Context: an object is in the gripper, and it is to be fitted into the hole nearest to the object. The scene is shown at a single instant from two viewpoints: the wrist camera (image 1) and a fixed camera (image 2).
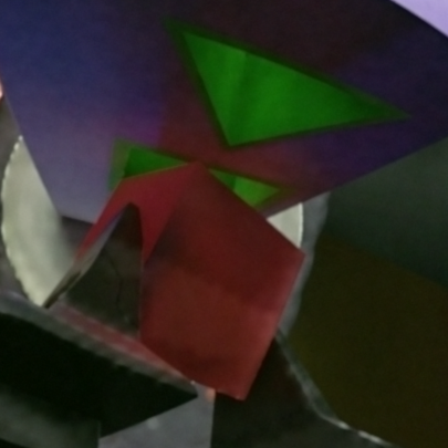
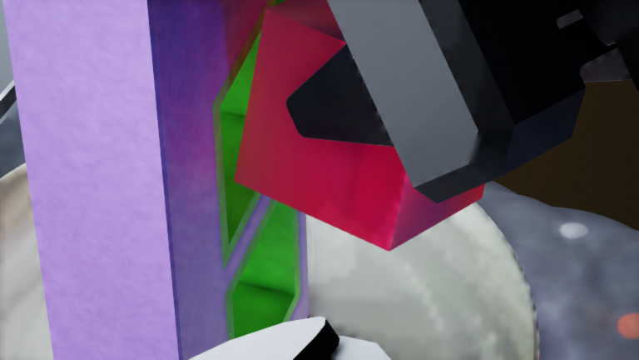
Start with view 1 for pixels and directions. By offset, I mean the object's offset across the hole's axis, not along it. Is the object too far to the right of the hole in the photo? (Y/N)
Y
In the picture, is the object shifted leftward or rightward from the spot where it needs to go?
It's shifted rightward.
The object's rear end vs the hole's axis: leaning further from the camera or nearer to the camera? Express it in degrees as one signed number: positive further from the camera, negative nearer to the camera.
-4
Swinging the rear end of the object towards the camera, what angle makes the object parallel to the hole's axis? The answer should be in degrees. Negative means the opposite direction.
-4
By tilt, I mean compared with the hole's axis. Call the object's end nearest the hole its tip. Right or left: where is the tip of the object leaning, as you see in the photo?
right
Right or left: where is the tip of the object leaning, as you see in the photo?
right
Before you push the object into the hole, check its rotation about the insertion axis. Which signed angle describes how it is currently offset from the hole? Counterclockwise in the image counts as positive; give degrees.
-22°
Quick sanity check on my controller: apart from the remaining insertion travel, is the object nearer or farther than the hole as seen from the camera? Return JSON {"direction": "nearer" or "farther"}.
{"direction": "nearer"}
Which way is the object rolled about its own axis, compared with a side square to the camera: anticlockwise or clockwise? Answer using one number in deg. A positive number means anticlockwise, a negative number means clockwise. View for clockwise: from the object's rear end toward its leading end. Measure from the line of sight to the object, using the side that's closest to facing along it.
-31
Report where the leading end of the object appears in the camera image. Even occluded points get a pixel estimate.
(208, 214)
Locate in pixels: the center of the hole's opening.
(189, 189)
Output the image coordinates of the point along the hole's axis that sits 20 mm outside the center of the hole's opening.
(178, 241)
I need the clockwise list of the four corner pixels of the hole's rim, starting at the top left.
(129, 147), (280, 189), (229, 218), (119, 191)
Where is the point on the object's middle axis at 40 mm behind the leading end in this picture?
(153, 322)
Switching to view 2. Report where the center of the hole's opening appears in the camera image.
(255, 116)
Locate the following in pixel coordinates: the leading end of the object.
(299, 73)
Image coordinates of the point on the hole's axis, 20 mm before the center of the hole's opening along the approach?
(325, 131)
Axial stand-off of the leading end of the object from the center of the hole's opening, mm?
11.0 mm
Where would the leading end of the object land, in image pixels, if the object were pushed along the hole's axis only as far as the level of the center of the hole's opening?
(260, 65)
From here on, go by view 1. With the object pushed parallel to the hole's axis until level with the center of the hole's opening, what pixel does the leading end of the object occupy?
(214, 183)
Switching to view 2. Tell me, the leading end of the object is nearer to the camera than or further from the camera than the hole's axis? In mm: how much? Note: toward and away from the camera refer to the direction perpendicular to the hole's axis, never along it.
nearer, 5.9 mm
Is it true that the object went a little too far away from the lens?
No
